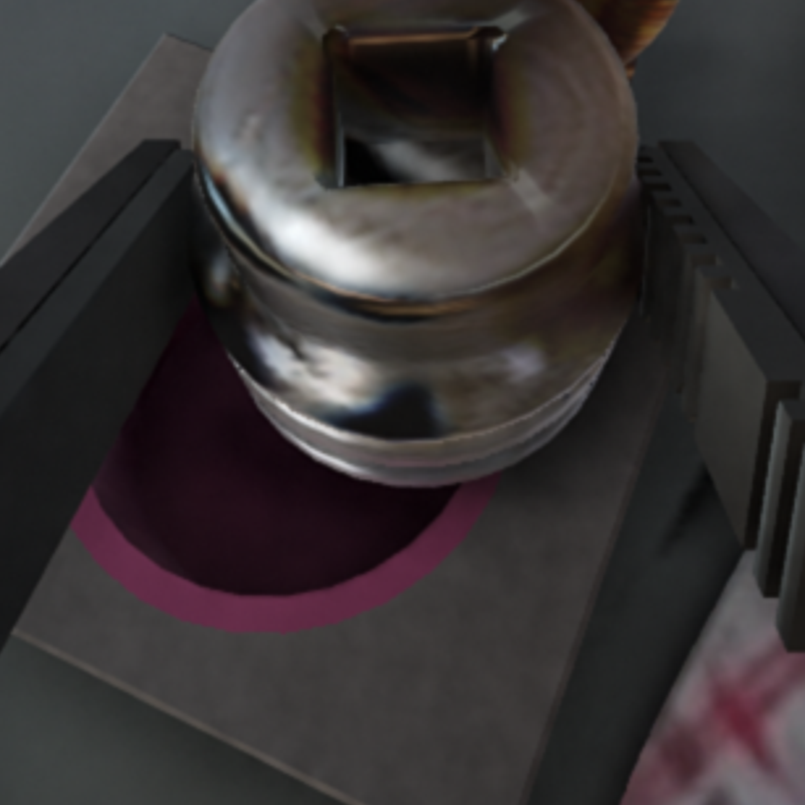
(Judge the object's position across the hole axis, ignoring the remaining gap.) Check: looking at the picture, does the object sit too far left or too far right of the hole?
Too far right
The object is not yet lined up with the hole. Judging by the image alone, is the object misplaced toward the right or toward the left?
Toward the right
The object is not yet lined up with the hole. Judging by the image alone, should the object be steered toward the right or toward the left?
Toward the left
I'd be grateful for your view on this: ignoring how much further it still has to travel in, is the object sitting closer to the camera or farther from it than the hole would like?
farther
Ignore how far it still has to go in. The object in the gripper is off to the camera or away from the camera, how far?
Away from the camera, 5.0 mm.
